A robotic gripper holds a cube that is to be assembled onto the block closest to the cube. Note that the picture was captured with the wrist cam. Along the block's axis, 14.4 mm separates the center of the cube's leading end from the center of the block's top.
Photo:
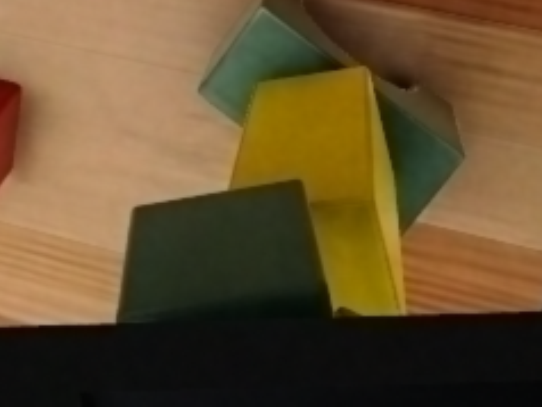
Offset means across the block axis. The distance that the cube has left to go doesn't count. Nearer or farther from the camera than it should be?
nearer

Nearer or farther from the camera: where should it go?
farther

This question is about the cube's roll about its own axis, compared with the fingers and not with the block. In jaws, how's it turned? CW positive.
-8°

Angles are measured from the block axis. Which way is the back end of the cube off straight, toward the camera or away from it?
Toward the camera, by 3°.

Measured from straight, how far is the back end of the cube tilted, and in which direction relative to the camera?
3°, toward the camera

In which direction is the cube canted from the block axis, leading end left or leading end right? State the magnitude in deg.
left, 10 degrees

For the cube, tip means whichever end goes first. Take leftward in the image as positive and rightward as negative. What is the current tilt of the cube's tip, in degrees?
10°
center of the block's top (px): (312, 284)
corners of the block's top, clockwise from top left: (218, 216), (373, 198), (410, 354), (253, 367)
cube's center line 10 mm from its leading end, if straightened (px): (223, 314)
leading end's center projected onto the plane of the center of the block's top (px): (242, 224)
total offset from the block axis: 15.8 mm
